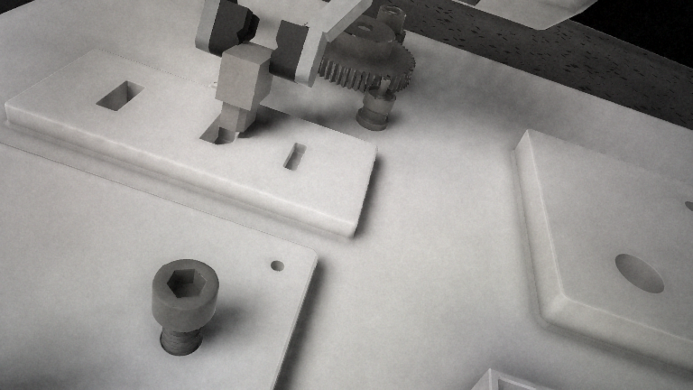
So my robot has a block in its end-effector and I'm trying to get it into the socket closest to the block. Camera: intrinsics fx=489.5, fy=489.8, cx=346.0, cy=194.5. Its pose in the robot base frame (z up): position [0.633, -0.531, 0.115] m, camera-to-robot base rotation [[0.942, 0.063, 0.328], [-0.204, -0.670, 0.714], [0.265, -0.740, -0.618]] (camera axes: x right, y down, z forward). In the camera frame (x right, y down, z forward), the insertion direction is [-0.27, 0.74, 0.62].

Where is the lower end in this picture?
x=238, y=122
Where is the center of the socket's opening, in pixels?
x=223, y=129
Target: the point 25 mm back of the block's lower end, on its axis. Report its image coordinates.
x=251, y=54
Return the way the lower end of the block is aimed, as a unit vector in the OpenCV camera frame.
[-0.28, 0.83, 0.48]
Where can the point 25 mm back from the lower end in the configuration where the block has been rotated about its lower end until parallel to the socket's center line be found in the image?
x=248, y=58
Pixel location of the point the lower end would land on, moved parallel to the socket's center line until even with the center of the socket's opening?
x=237, y=127
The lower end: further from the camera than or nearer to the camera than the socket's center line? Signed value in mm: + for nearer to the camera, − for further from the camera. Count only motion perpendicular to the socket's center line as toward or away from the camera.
-2.7
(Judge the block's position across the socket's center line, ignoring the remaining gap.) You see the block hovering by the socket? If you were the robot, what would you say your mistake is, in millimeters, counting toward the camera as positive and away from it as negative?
-2.7 mm
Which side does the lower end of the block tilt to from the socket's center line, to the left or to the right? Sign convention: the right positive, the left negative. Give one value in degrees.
-2
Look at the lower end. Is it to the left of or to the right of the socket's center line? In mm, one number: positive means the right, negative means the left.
+4.6
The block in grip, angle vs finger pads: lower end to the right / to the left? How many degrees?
0°
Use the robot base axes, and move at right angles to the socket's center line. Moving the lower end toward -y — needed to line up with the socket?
yes
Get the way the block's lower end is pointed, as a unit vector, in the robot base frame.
[-0.06, -0.15, -0.99]
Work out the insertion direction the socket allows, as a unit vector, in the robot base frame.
[0.00, 0.00, -1.00]
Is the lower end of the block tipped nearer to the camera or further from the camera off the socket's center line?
nearer
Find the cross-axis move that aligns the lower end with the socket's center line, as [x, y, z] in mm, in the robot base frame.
[-4.9, -2.2, 0.0]
